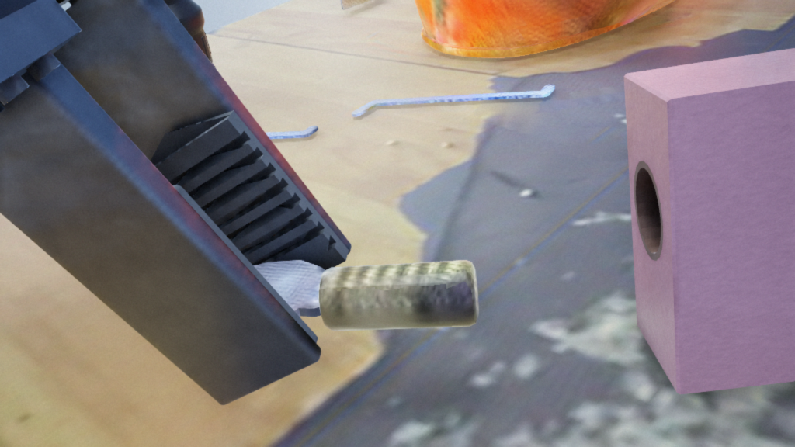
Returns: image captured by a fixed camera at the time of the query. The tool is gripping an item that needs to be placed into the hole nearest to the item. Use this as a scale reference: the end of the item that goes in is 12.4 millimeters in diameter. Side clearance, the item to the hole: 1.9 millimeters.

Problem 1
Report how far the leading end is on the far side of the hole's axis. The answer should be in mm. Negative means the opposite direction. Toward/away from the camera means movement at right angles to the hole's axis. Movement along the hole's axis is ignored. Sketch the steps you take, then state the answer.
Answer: Leading end at (476, 292), hole at (647, 210)
Gap along the axis ≈ 33.6 mm
Pushed straight in, it lands at (658, 269)
Its miss has a component of 2.0 px toward the camera
Scale that way ≈ 1.4 px/mm
Offset = 2.0 / 1.4 = 1.4 mm
Answer: -1.4
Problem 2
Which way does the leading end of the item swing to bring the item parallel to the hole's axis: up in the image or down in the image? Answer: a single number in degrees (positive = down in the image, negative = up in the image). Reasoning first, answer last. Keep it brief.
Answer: Leading end at (476, 292)
30 mm back along its center line: (322, 299)
If it were straight, that would be at (320, 312)
The difference has a component of 12.5 px up in the image
At about 5.21 px/mm, that's 12.5 / 5.21 = 2.4 mm
Its tail end leans asin(2.4 / 30) = 5° that way, so its leading end points down in the image
Answer: -5
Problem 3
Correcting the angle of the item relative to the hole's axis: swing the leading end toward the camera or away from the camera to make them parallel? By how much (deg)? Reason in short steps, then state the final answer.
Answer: Leading end at (476, 292)
30 mm back along its center line: (322, 299)
If it were straight, that would be at (320, 312)
The difference has a component of 2.9 px away from the camera
At about 1.04 px/mm, that's 2.9 / 1.04 = 2.8 mm
Its tail end leans asin(2.8 / 30) = 5° that way, so its leading end points toward the camera
Answer: away, 5°
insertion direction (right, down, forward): [0.99, -0.14, -0.08]
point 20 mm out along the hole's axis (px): (540, 225)
